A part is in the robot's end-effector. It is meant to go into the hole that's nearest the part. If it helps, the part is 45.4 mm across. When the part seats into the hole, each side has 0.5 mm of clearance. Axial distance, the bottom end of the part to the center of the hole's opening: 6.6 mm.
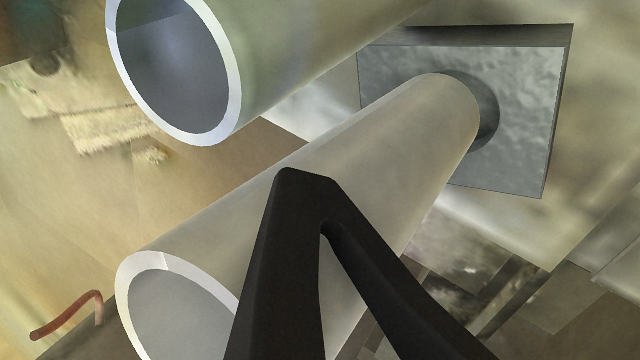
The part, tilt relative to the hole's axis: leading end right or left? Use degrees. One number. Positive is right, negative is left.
0

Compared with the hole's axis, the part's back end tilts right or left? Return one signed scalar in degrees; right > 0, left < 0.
0

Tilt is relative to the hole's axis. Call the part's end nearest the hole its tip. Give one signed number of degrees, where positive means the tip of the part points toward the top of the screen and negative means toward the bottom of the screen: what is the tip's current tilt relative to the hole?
-8

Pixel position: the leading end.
(432, 118)

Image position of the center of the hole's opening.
(450, 114)

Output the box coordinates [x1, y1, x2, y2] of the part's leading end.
[389, 73, 479, 160]

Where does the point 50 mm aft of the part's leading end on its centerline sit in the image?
(398, 151)

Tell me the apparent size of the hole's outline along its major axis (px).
94 px

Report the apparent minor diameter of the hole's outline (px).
84 px

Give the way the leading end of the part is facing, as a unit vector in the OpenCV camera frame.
[0.49, -0.39, 0.78]

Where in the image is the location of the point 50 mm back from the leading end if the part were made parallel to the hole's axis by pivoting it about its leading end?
(395, 166)

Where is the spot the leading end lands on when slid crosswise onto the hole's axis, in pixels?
(447, 119)

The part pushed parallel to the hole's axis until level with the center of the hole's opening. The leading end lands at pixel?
(436, 113)
